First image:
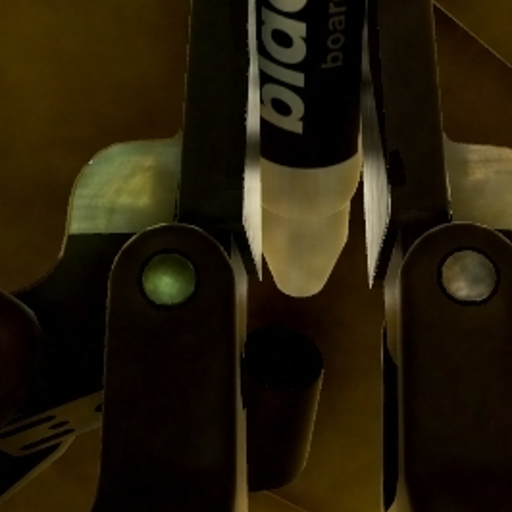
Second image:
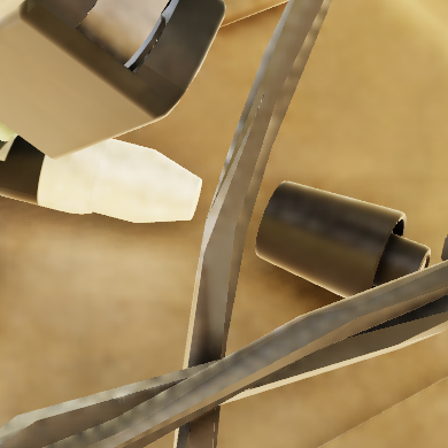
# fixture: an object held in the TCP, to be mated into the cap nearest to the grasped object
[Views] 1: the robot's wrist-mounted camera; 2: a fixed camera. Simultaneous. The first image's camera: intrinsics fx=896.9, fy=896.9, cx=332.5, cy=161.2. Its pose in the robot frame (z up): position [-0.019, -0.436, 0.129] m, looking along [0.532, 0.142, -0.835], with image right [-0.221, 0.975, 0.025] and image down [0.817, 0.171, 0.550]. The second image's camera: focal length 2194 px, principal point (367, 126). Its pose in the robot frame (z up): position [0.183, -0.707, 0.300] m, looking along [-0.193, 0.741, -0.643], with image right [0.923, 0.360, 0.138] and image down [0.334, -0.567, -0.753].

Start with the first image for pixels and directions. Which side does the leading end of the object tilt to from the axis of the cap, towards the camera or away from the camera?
Away
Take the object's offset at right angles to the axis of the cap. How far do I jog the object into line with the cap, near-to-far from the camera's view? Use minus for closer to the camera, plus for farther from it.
-2.3 mm
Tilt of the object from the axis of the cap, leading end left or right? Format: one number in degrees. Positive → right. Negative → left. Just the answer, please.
10
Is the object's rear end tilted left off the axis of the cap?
Yes
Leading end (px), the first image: (300, 280)
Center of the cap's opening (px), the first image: (280, 358)
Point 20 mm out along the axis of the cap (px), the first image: (304, 269)
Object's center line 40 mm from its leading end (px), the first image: (307, 65)
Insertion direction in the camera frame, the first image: [-0.22, 0.82, 0.53]
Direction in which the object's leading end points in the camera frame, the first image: [-0.05, 0.82, 0.57]
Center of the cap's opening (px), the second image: (272, 218)
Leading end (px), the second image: (196, 199)
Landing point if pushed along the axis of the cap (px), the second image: (271, 227)
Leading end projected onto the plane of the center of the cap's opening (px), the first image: (281, 348)
